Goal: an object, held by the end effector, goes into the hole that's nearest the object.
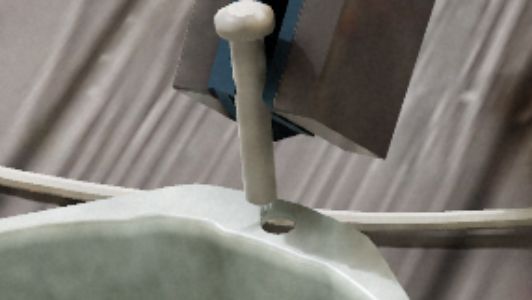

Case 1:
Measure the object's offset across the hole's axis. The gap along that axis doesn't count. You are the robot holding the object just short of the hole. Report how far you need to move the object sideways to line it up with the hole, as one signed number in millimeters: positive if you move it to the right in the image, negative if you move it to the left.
+2 mm

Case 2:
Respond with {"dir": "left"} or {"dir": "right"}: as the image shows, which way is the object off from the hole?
{"dir": "left"}

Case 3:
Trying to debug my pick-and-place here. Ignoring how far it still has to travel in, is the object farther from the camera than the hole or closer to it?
Farther

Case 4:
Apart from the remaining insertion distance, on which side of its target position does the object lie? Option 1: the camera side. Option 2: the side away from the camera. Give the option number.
2

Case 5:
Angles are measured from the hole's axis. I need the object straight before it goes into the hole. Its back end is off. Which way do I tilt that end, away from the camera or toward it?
Toward the camera.

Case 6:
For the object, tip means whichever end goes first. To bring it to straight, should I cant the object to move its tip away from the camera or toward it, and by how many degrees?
Tip away from the camera, 7°

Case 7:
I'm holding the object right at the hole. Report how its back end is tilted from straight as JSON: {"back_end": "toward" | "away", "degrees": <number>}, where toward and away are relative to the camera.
{"back_end": "away", "degrees": 7}
